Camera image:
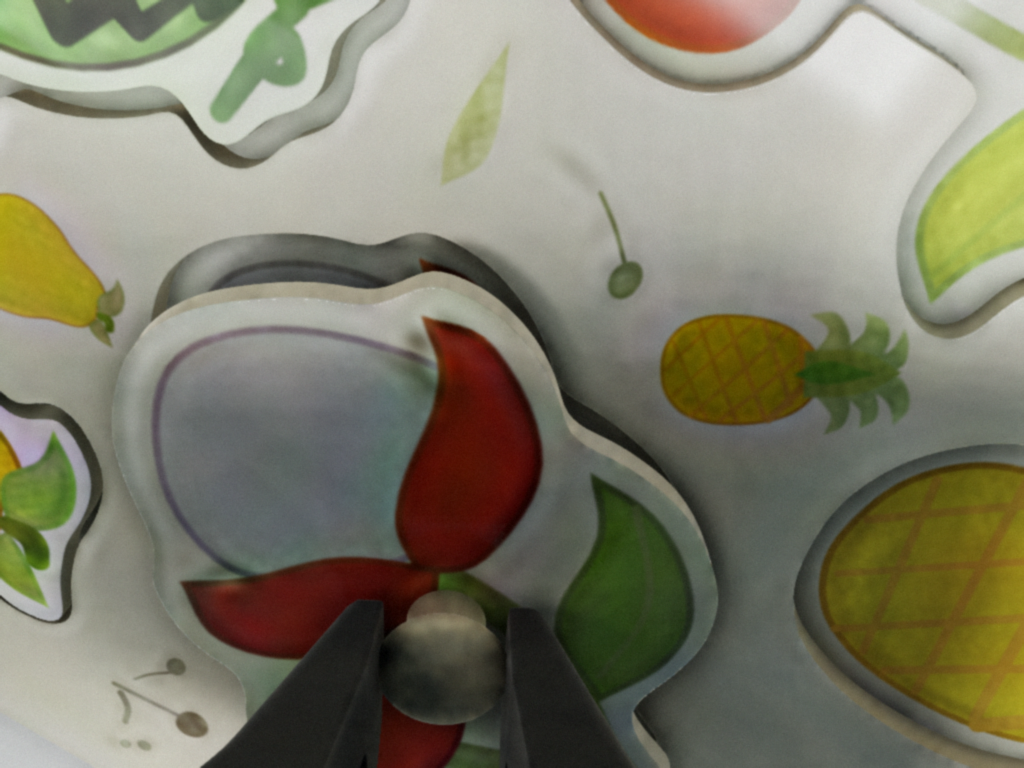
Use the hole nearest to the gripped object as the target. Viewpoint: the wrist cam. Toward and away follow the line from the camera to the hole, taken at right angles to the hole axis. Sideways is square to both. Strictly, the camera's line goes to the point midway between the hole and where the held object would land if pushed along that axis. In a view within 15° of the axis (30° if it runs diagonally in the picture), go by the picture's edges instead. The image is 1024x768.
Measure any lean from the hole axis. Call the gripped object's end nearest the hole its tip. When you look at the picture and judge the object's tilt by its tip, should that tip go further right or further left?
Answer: The tip should go further right.
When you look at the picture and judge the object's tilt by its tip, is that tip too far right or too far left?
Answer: The tip is too far left.
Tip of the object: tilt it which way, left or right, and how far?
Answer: 10° to the right
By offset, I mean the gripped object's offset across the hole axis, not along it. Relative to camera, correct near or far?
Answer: Far
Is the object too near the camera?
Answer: Yes
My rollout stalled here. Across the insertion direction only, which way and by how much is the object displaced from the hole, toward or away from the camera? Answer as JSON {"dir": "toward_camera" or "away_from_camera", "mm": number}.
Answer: {"dir": "toward_camera", "mm": 1.3}
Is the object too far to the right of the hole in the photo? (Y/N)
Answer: Y
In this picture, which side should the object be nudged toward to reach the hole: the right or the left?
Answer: It should be nudged toward the left.
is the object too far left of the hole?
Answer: no
